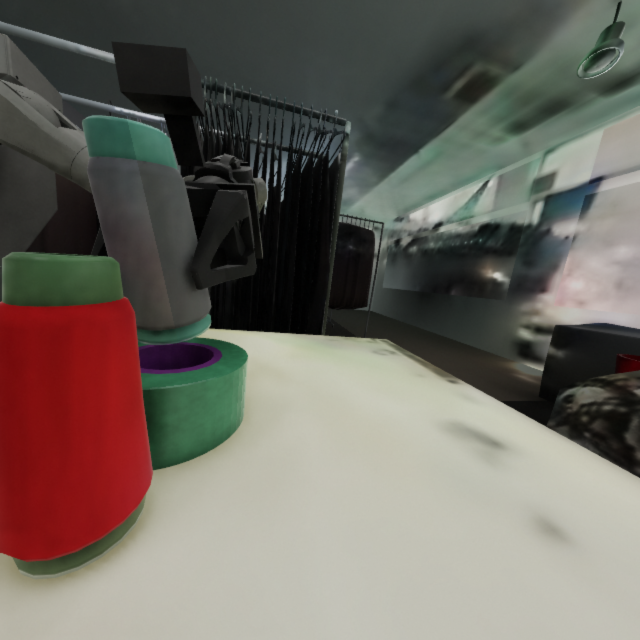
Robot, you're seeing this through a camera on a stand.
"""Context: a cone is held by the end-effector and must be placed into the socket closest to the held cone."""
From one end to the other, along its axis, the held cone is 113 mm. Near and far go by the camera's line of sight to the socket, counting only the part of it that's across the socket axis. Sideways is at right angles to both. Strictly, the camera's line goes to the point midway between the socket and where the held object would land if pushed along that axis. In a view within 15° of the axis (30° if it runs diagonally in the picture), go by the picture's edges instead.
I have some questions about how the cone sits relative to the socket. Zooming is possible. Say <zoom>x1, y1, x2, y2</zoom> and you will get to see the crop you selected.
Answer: <zoom>10, 80, 380, 450</zoom>
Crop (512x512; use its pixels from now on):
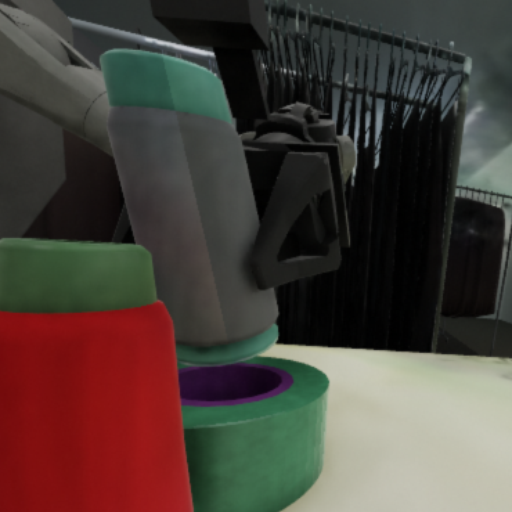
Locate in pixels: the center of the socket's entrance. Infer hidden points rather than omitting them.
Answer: (226, 380)
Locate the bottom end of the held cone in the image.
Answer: (227, 341)
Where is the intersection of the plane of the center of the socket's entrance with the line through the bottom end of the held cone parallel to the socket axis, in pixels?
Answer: (227, 380)
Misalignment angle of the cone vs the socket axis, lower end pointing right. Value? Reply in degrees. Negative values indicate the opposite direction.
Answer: 11
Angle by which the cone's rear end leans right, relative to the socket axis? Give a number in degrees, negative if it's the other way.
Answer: -11
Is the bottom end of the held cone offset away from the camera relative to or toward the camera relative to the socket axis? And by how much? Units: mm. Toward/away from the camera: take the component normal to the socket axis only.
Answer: 0.0 mm
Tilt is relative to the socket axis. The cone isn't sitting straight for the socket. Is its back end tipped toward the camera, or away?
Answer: Toward
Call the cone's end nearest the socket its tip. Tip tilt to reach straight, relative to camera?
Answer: 12° toward the camera.
